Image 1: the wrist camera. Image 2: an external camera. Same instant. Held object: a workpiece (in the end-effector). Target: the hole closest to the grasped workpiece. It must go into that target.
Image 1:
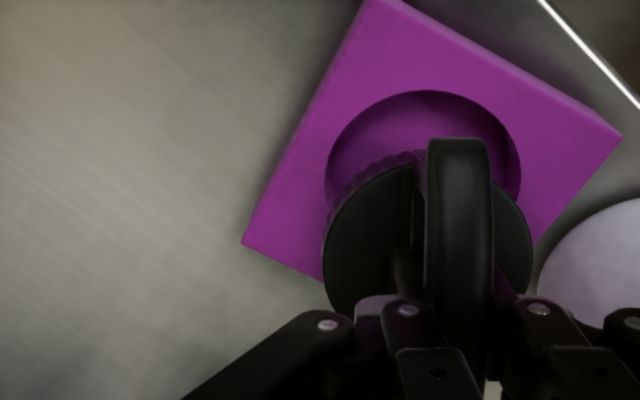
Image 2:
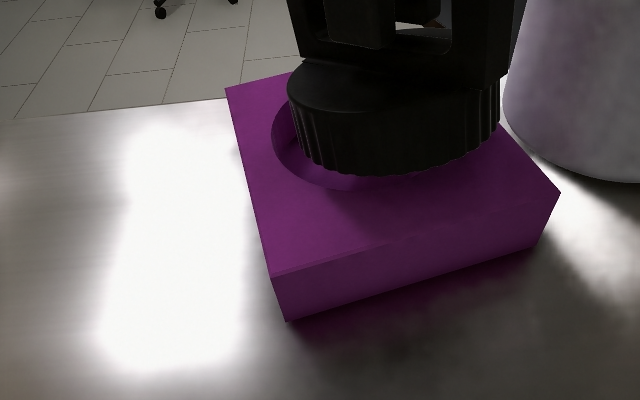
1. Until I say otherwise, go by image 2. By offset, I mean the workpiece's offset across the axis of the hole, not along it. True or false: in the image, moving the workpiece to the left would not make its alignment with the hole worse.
True
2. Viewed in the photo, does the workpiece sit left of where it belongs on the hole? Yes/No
No
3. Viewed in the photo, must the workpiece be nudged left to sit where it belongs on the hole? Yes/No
Yes
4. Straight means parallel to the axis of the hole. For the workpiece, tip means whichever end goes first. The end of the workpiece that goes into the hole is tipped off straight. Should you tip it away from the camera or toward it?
away
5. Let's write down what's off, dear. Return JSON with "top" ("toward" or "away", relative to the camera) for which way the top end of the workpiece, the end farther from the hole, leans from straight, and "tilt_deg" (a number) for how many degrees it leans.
{"top": "away", "tilt_deg": 12}
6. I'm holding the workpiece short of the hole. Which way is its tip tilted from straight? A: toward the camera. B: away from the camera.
A
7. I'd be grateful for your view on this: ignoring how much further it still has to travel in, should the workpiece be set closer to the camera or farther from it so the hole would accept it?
farther
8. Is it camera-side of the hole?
Yes.
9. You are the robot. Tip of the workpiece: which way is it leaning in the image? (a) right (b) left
a
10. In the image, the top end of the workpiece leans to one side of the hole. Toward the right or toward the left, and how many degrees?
Toward the left, 7°
